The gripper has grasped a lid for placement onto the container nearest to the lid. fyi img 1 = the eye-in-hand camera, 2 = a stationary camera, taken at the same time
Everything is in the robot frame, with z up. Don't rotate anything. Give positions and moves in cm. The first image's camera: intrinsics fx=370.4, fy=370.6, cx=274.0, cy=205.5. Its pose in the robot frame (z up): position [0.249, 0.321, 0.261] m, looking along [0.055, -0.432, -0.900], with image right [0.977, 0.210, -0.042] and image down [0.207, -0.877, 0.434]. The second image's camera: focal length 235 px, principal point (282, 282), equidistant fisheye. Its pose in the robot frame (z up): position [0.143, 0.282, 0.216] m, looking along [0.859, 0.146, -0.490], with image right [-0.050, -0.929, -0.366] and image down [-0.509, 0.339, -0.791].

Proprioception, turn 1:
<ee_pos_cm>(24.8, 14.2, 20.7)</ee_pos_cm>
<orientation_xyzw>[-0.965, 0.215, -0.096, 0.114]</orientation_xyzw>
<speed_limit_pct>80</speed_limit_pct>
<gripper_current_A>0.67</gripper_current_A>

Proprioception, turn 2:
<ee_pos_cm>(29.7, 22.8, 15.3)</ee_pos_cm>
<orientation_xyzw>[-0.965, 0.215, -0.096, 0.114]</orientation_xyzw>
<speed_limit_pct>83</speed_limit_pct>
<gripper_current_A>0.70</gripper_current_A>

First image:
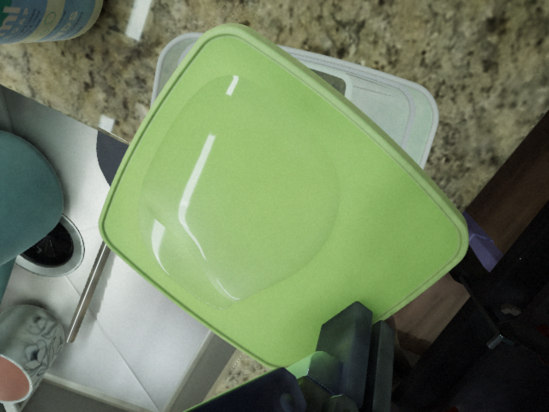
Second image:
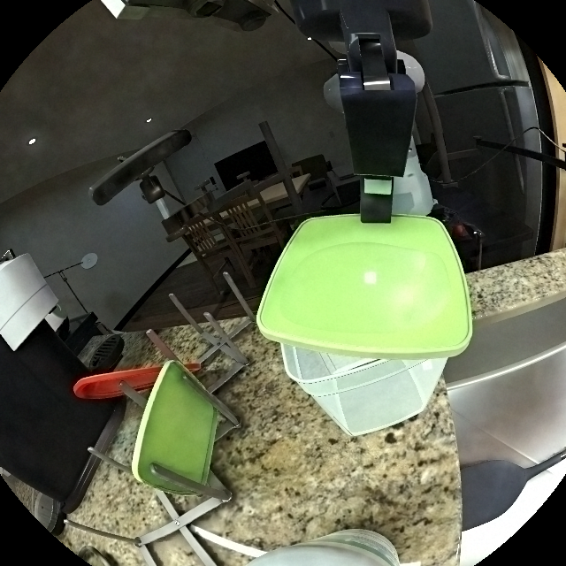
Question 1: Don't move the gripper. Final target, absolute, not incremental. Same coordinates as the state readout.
(29.7, 22.8, 15.3)
